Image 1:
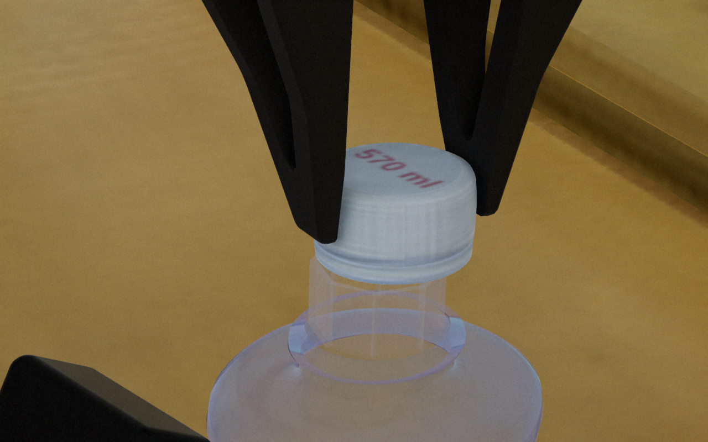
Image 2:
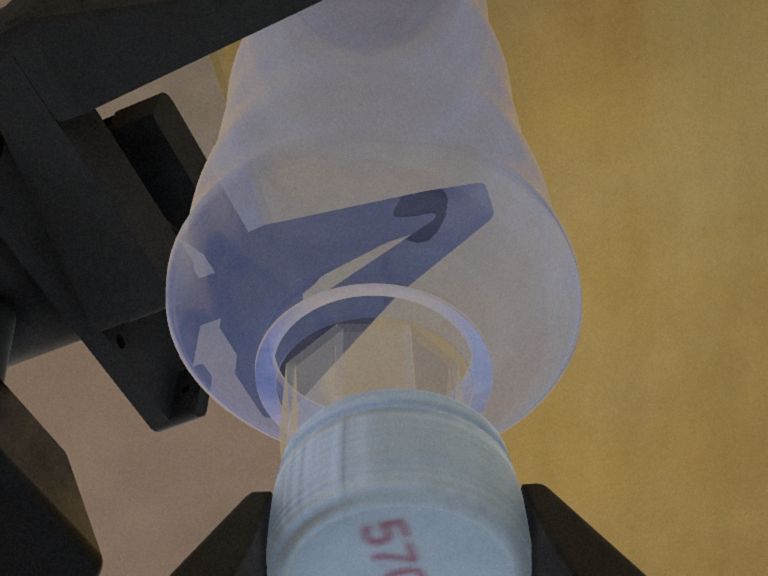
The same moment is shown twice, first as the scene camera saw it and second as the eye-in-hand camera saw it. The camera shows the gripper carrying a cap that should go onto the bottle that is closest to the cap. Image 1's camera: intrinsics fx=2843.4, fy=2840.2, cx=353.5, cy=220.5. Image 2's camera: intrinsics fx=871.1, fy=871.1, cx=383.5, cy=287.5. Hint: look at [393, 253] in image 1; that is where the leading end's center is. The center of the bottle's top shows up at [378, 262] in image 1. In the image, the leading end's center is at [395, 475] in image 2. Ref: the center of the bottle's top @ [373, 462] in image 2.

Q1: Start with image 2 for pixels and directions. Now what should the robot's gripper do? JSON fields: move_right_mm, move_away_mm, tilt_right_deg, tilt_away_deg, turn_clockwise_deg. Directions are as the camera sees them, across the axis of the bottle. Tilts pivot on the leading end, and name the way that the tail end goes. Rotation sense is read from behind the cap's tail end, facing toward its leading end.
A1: {"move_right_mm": -2.9, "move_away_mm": -0.7, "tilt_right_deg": 0, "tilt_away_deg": 4, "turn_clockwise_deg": 0}
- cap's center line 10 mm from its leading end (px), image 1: [393, 208]
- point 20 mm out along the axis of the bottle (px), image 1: [381, 174]
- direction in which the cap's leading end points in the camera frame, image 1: [0.00, 0.92, 0.39]
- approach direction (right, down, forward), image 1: [-0.02, 0.89, 0.45]
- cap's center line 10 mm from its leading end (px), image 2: [397, 531]
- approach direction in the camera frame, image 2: [-0.02, -0.59, 0.81]
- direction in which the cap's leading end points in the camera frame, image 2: [-0.02, -0.54, 0.84]
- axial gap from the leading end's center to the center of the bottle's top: 1.9 mm
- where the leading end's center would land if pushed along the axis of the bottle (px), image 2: [394, 465]
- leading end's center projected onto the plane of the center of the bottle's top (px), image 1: [393, 261]
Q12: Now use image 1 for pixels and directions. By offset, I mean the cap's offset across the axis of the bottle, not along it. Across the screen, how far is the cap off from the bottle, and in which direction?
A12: 3.0 mm to the right
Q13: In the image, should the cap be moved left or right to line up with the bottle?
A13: Left
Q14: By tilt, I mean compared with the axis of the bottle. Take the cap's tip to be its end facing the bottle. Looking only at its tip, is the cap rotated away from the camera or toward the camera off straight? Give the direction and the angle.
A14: Toward the camera, 4°
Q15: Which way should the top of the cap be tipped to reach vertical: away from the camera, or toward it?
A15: toward
